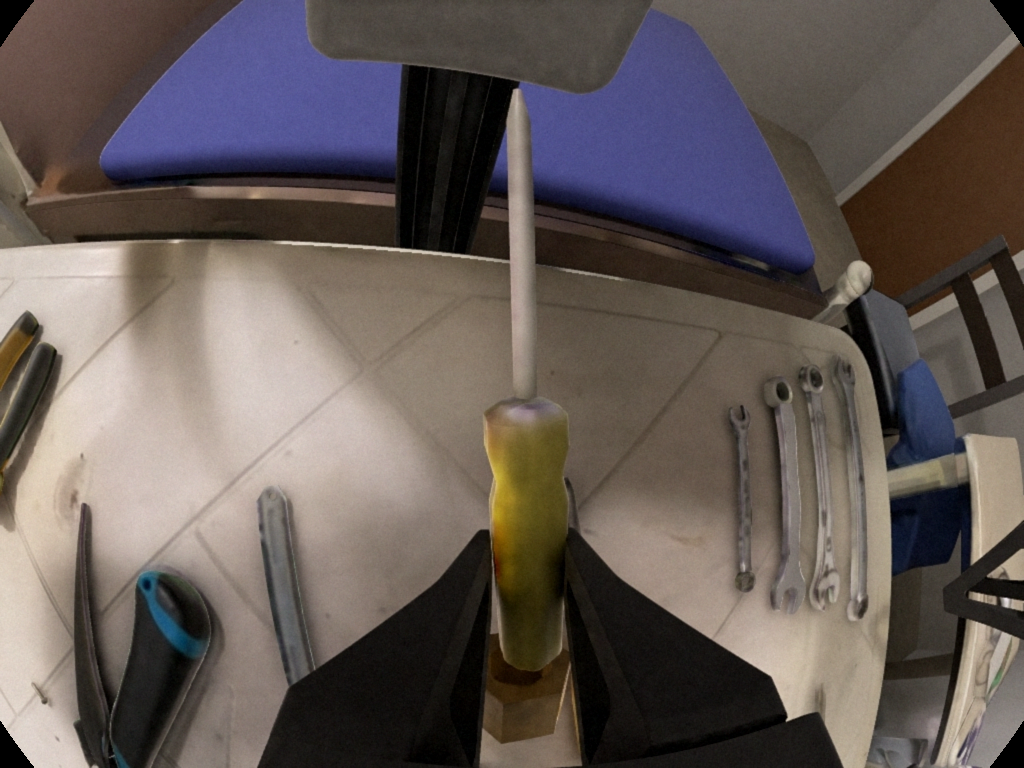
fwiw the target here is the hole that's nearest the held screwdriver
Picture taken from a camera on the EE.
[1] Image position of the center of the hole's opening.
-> (519,663)

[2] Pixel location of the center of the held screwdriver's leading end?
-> (531,657)

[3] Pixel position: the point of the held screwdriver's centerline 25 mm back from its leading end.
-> (530,607)

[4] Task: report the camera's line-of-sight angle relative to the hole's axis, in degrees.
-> 40

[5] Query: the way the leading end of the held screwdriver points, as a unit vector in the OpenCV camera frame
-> [0.03, 0.97, 0.26]

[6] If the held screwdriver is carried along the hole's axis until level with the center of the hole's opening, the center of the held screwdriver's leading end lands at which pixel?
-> (530,663)

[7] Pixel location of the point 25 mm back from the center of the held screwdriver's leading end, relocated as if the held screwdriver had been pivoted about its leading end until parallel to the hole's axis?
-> (536,604)

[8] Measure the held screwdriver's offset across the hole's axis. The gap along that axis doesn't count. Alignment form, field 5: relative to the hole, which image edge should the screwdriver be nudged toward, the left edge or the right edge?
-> Left edge

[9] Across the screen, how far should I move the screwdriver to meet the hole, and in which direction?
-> 3.6 mm to the left

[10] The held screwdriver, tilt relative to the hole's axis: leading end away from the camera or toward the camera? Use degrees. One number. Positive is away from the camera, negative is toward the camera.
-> 3

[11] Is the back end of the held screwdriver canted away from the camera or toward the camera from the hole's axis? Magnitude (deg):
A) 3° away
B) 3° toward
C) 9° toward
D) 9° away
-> B
